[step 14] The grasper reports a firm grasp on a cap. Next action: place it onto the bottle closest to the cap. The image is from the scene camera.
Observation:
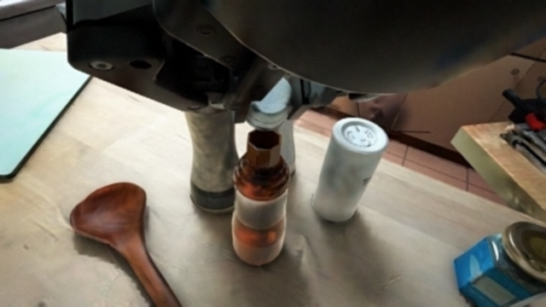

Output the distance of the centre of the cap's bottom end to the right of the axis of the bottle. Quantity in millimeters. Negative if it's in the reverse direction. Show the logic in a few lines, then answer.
Lower end at (265, 109), bottle at (264, 138)
Gap along the axis ≈ 20.6 mm
Pushed straight on, it lands at (263, 134)
Its miss has a component of 1.3 px to the left
Scale that way ≈ 1.47 px/mm
Offset = 1.3 / 1.47 = 0.9 mm
=> -0.9
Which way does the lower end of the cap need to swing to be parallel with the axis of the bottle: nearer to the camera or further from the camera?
nearer
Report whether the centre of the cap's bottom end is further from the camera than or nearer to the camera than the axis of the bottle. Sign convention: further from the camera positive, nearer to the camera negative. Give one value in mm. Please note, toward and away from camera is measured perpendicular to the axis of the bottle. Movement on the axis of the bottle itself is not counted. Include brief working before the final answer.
Lower end at (265, 109), bottle at (264, 138)
Gap along the axis ≈ 20.6 mm
Pushed straight on, it lands at (263, 134)
Its miss has a component of 4.2 px further from the camera
Scale that way ≈ 0.98 px/mm
Offset = 4.2 / 0.98 = 4.3 mm
=> 4.3
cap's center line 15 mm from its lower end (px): (268, 98)
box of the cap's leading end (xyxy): [241, 89, 287, 131]
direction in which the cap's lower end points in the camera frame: [-0.16, 0.31, 0.94]
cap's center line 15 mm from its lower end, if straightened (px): (266, 89)
